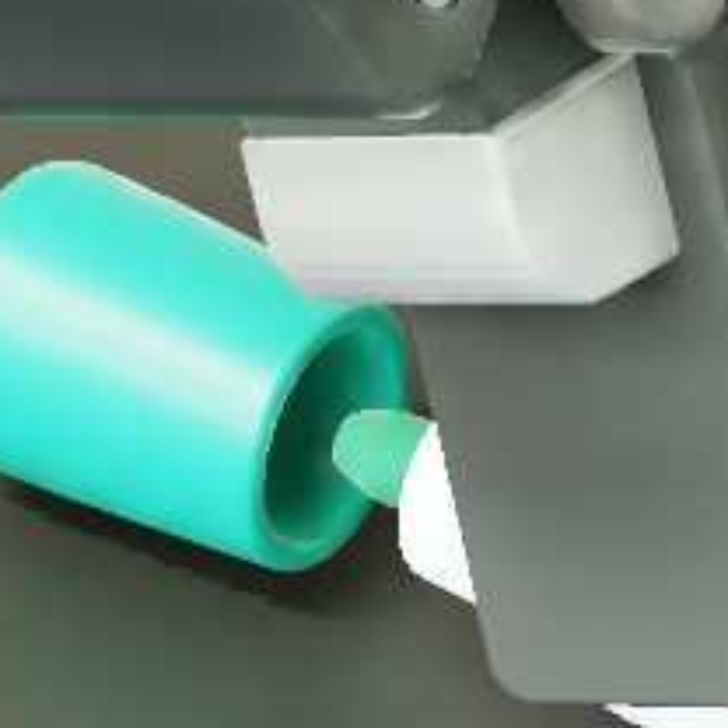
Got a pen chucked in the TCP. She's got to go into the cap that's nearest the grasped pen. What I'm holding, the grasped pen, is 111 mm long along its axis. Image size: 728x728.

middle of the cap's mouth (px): (332, 437)
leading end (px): (347, 438)
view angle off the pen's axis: 62 deg
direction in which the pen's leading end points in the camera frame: [-0.84, -0.33, 0.43]
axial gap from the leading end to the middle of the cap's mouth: 2 mm
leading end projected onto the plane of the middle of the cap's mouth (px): (313, 426)
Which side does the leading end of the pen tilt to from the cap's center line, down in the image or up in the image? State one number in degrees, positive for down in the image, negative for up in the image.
-1
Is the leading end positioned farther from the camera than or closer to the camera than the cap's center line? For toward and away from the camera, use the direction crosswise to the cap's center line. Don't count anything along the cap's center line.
closer
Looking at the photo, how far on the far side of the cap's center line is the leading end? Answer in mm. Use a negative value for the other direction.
-2
